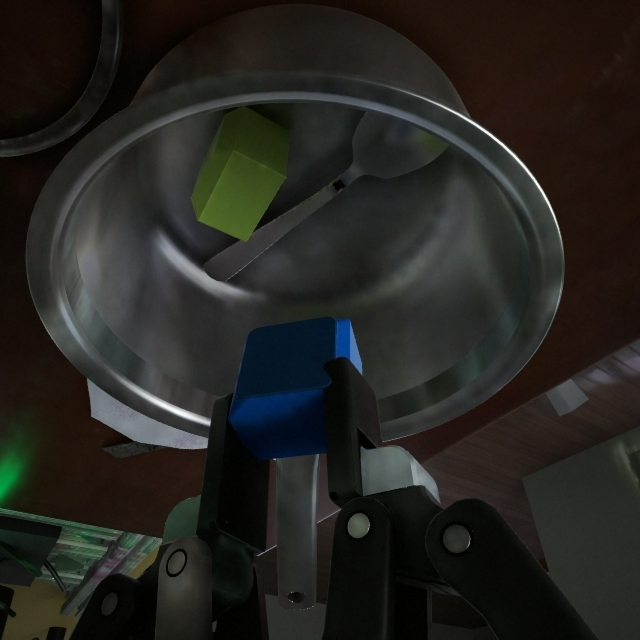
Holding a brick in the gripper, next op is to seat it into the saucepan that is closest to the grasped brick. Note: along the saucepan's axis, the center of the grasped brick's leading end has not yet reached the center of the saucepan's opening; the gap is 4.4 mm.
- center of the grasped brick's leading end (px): (304, 346)
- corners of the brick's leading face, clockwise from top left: (244, 329), (348, 313), (362, 363), (266, 376)
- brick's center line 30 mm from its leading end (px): (297, 426)
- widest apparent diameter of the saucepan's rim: 484 px
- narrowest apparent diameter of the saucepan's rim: 341 px
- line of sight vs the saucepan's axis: 49°
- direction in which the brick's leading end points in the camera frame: [0.04, -0.66, 0.75]
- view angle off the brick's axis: 45°
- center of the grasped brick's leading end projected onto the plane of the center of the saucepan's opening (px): (304, 335)

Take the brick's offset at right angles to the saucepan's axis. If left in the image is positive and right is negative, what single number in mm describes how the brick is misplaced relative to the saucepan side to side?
-1.6 mm

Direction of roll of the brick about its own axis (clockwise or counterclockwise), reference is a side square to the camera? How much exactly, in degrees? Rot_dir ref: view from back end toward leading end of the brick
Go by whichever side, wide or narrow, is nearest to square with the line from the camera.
counterclockwise, 19°

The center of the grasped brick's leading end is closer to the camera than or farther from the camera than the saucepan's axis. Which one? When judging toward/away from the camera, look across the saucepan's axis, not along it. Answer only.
farther

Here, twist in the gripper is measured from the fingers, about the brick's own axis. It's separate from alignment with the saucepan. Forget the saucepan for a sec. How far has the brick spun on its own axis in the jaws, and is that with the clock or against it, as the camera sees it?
14 degrees with the clock

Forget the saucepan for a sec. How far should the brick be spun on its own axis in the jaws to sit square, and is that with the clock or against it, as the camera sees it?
14 degrees against the clock

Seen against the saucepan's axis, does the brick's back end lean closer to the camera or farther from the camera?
closer

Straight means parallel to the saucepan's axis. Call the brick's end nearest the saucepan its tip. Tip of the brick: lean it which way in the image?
Left

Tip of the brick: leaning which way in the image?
Right
